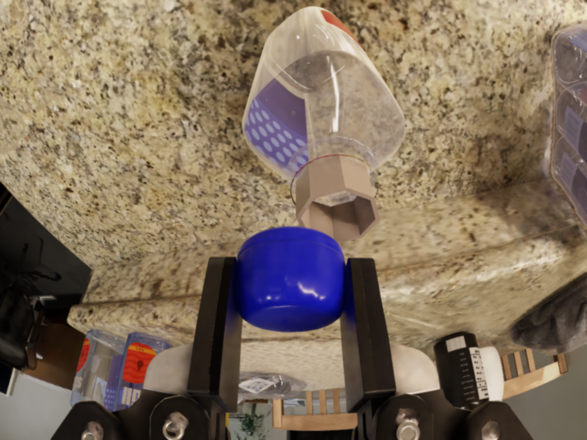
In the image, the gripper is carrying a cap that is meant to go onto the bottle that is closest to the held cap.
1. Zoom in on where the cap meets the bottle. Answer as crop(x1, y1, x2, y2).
crop(210, 100, 460, 350)
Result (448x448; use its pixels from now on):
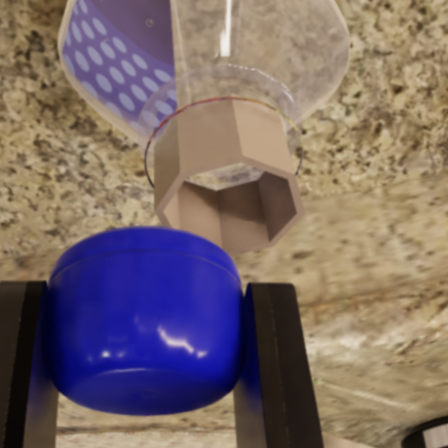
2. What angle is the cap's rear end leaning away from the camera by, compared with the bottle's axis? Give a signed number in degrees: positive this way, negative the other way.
4
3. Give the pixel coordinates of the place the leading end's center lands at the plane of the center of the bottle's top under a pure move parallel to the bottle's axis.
[145, 228]
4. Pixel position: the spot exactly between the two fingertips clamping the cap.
[144, 320]
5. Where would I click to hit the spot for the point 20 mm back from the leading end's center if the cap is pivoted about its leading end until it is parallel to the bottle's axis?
[143, 388]
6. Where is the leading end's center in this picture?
[144, 277]
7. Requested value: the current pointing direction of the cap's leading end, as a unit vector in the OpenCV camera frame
[-0.01, -0.80, 0.60]
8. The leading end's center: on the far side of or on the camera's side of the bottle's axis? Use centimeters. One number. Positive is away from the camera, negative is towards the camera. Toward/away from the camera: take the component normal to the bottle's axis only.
0.3
